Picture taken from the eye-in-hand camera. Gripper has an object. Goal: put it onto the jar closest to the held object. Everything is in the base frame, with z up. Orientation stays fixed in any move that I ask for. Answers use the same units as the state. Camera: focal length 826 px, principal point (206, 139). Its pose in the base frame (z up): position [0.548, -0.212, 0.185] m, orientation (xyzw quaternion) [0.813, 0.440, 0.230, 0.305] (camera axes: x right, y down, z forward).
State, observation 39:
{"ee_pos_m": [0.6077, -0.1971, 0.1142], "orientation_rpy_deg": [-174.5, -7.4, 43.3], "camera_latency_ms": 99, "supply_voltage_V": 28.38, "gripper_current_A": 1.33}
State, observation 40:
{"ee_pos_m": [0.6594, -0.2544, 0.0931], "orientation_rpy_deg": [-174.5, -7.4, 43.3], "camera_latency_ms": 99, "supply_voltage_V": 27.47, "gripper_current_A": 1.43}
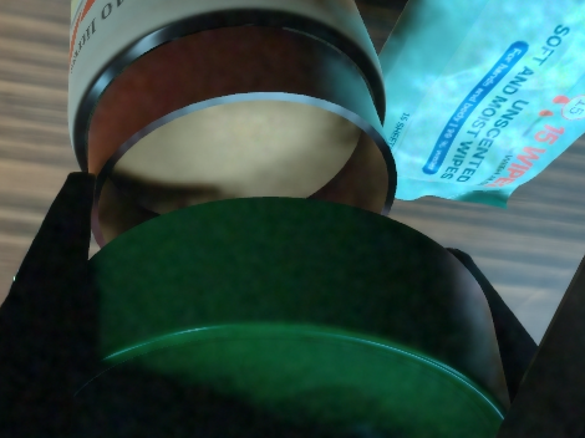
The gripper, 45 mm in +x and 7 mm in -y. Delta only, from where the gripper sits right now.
[0.0450, -0.0070, 0.0000]
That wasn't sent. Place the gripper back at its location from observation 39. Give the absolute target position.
[0.6077, -0.1971, 0.1142]
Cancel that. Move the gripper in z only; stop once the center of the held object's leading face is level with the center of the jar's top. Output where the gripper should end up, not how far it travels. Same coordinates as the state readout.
[0.6594, -0.2544, 0.0600]
